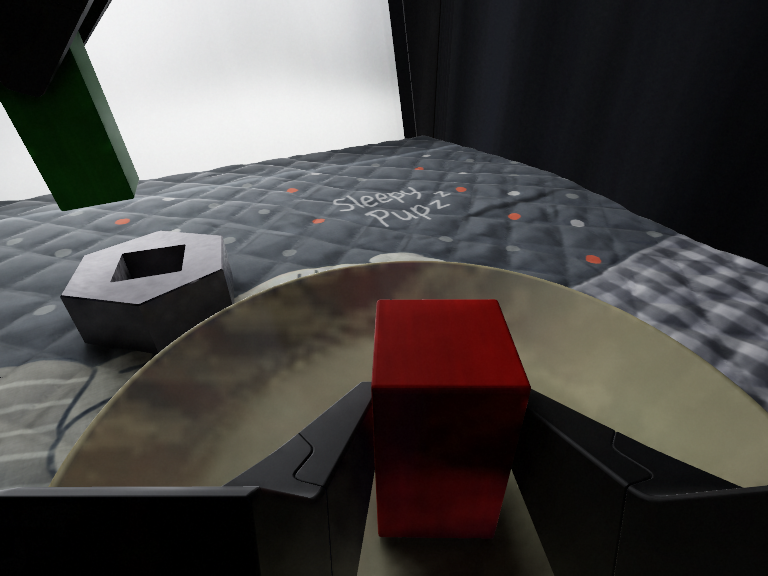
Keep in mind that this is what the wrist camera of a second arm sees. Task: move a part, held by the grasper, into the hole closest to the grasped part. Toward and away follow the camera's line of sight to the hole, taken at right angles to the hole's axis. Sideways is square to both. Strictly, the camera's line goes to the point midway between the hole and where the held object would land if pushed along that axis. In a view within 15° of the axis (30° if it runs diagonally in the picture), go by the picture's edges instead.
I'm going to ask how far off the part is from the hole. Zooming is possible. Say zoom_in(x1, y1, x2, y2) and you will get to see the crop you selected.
zoom_in(0, 20, 300, 320)
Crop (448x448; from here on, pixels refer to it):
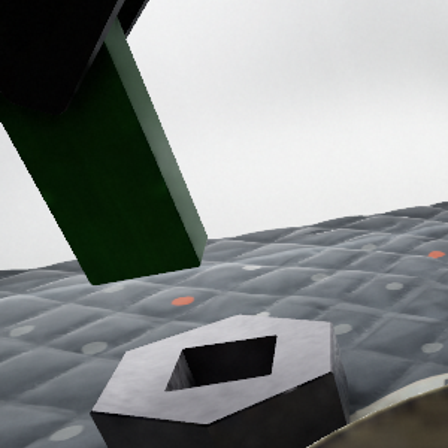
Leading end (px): (154, 260)
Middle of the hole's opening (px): (225, 361)
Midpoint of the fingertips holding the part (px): (56, 101)
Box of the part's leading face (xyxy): [91, 238, 209, 287]
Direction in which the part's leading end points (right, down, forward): [0.05, 0.82, 0.58]
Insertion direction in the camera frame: [0.01, 0.84, 0.55]
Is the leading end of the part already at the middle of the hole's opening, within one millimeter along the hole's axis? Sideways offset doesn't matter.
No
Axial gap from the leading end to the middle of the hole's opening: 31.7 mm
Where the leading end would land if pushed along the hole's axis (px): (192, 352)
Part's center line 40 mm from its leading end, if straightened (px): (96, 117)
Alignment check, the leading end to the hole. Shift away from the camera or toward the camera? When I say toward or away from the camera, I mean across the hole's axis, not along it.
Toward
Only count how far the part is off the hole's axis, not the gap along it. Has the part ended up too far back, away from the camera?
Yes
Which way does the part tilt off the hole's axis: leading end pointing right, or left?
Right
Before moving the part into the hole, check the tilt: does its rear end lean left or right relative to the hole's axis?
Left
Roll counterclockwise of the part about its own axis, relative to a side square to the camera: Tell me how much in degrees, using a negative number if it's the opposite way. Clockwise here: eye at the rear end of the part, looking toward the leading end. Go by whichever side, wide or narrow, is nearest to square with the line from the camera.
-14
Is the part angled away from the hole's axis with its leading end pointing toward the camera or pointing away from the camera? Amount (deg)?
0°
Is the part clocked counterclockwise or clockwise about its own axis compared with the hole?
Counterclockwise
